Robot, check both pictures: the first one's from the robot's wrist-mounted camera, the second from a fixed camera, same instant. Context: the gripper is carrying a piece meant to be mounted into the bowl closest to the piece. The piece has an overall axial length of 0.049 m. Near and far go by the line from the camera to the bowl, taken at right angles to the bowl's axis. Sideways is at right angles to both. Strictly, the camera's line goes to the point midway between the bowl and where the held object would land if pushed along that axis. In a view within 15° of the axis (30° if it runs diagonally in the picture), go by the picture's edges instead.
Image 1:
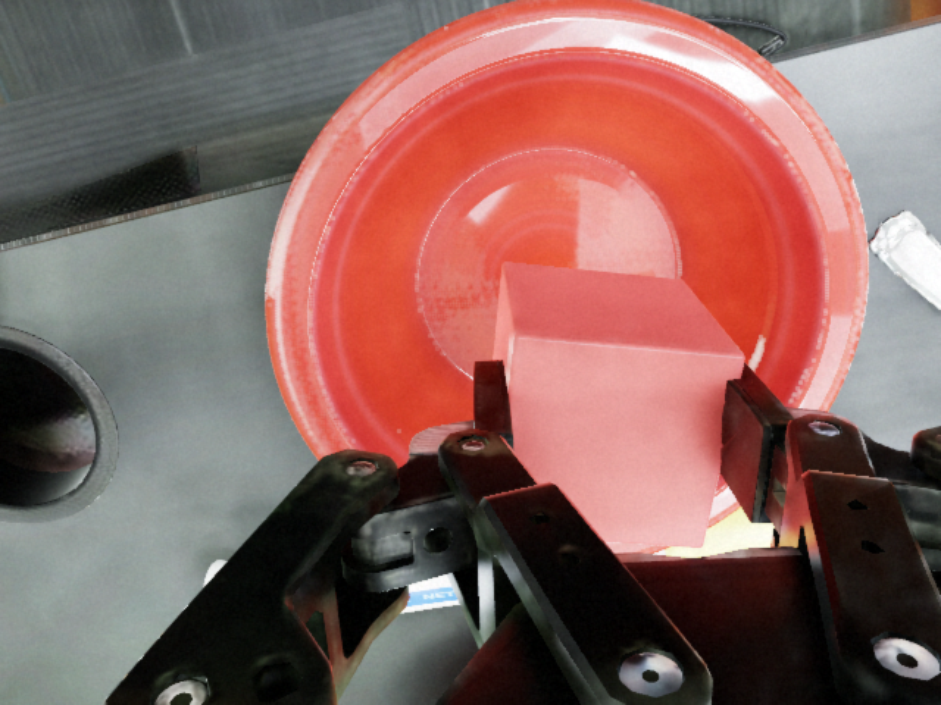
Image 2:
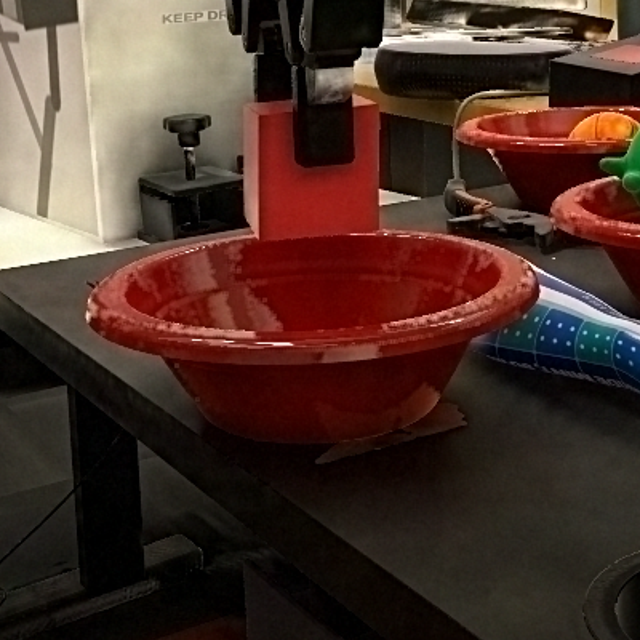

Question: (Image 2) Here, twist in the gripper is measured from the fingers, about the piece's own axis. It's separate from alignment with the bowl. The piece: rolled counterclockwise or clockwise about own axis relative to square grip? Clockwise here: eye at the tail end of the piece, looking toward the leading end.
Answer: clockwise

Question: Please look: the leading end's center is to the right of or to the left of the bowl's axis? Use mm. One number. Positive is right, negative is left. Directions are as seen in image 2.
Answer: -1.1

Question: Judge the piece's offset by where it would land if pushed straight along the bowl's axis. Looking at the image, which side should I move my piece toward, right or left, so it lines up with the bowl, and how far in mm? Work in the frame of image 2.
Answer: Right, 1.1 mm

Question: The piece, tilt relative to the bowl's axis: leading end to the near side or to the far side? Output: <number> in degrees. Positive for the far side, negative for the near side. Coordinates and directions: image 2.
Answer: 0.2

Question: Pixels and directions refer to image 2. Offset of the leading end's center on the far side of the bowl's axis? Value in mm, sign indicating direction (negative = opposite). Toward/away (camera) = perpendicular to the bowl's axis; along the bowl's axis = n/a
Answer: 0.2
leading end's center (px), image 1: [581, 353]
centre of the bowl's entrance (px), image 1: [568, 330]
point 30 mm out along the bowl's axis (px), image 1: [585, 371]
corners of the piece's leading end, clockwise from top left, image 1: [502, 260], [688, 279], [652, 438], [481, 422]
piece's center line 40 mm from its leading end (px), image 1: [609, 423]
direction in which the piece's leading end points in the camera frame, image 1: [-0.01, -0.38, 0.93]
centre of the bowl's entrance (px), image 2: [314, 275]
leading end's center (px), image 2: [309, 224]
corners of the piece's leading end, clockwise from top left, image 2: [243, 216], [354, 207], [380, 232], [258, 242]
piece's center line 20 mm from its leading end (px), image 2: [307, 174]
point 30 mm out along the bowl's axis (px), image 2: [311, 200]
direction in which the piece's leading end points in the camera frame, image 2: [0.04, 0.99, 0.11]
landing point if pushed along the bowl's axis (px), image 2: [311, 275]
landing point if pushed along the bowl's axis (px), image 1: [570, 327]

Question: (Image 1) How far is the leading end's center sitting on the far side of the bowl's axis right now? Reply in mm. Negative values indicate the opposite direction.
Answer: -0.7

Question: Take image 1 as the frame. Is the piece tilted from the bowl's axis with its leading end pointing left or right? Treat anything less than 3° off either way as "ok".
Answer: ok

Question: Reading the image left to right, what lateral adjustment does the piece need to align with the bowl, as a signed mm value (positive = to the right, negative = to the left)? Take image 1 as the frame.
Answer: -0.9 mm

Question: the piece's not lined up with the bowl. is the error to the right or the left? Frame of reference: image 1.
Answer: to the right
